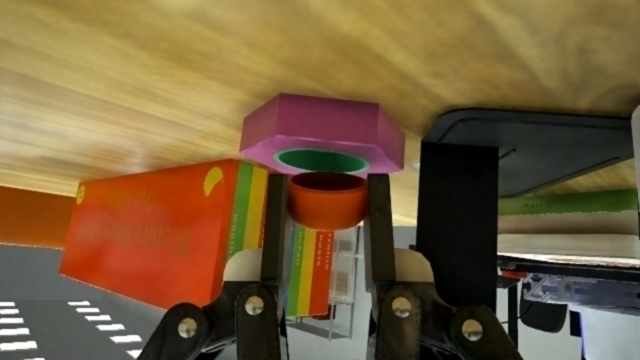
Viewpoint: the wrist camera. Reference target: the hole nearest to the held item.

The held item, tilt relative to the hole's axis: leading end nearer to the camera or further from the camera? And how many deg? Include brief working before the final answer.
If it were straight, the held item would be seen about 79° from end-on
It's seen about 105° from end-on
Its tail end leans 105 - 79 = 26° further from the camera, so its leading end points nearer to the camera
=> Nearer, 26 deg
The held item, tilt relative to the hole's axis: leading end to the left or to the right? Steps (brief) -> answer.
Leading end at [327, 180]
10 mm back along its center line: [326, 207]
If it were straight, that would be at [325, 208]
The difference has a component of 1.6 px to the right
At about 2.83 px/mm, that's 1.6 / 2.83 = 0.6 mm
Its tail end leans asin(0.6 / 10) = 3° that way, so its leading end points to the left
=> Left
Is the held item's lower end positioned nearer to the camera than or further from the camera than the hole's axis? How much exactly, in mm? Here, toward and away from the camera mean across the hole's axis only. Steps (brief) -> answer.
Leading end at [327, 180], hole at [321, 162]
Gap along the axis ≈ 11.1 mm
Pushed straight in, it lands at [330, 150]
Its miss has a component of 13.1 px nearer to the camera
Scale that way ≈ 0.67 px/mm
Offset = 13.1 / 0.67 = 19.6 mm
=> Nearer, 19.6 mm
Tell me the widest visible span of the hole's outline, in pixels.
86 px
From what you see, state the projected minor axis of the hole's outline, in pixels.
21 px
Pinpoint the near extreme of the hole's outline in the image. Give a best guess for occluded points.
[322, 150]
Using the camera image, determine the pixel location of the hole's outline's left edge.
[278, 158]
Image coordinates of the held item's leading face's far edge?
[327, 170]
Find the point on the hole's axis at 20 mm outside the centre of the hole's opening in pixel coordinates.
[316, 211]
